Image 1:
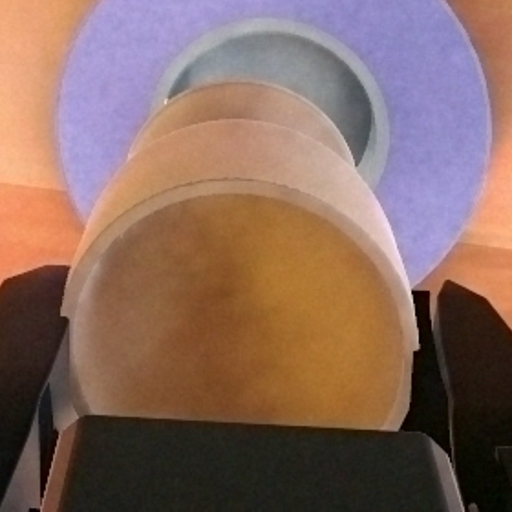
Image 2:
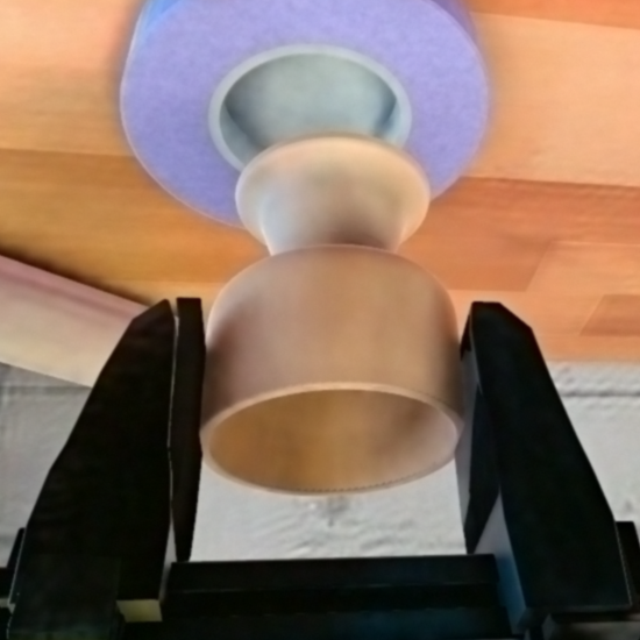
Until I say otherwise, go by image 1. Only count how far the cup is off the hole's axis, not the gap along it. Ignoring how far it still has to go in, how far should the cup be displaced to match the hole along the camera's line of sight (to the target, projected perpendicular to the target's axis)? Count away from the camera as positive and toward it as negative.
-2.2 mm
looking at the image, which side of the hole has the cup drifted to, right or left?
left
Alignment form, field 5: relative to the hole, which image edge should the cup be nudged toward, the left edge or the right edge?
Right edge
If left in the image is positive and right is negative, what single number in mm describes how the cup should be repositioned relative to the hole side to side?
-4.6 mm
